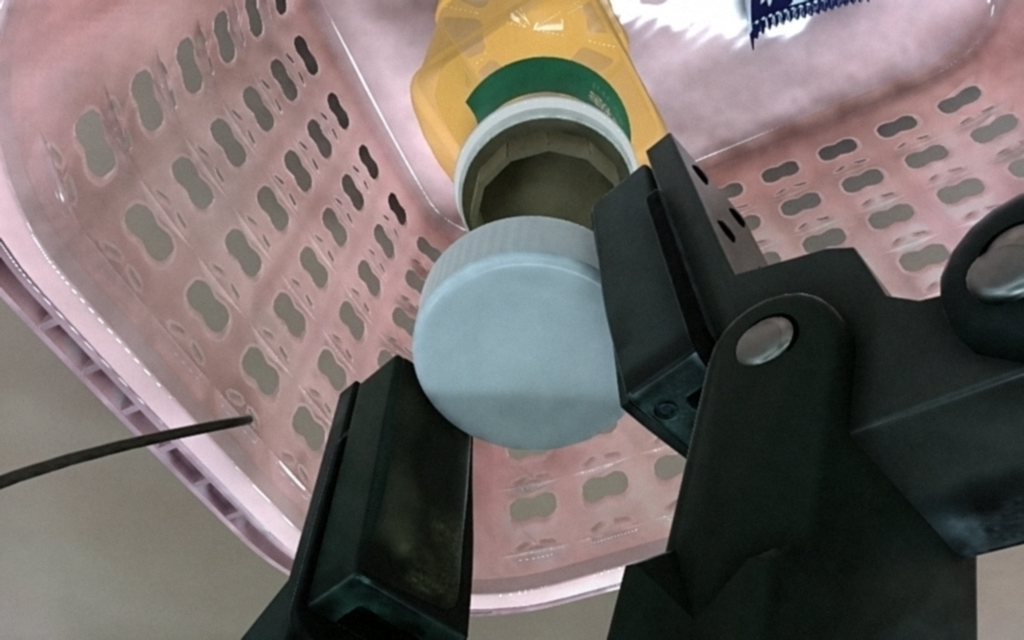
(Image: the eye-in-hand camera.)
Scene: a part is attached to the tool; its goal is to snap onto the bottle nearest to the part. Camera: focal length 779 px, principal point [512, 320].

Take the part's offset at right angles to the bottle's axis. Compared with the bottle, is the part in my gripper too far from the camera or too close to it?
It's too close to the camera.

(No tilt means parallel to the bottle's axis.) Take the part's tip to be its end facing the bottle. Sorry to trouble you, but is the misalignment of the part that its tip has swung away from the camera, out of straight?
Yes

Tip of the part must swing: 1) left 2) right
1

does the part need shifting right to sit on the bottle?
yes

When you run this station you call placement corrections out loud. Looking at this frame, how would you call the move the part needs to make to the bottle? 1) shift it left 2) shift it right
2
